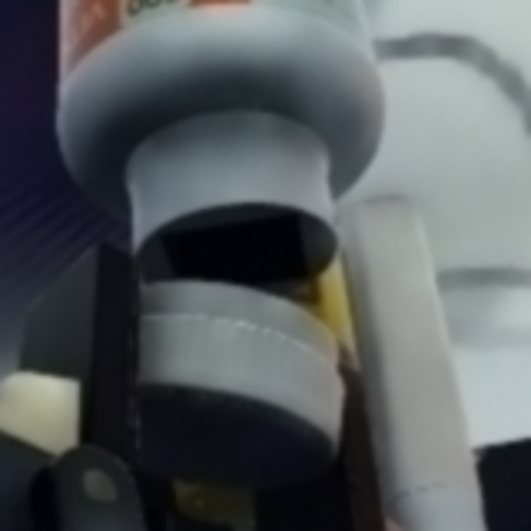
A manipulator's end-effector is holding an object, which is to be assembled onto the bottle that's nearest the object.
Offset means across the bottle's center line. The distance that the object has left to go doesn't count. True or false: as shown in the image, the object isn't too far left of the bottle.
False
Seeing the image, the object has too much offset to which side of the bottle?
The left
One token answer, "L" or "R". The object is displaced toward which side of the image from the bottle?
L
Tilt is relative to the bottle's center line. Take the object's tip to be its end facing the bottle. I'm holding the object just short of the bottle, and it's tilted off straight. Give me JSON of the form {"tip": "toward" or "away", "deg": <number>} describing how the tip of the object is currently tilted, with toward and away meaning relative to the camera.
{"tip": "away", "deg": 3.4}
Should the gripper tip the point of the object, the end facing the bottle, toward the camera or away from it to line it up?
Toward the camera
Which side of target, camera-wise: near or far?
Far.
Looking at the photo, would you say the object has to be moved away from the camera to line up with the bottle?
No
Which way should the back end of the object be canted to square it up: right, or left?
It should be canted right.
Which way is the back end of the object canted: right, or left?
It's canted left.
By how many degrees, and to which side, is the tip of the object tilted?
13.3° to the right
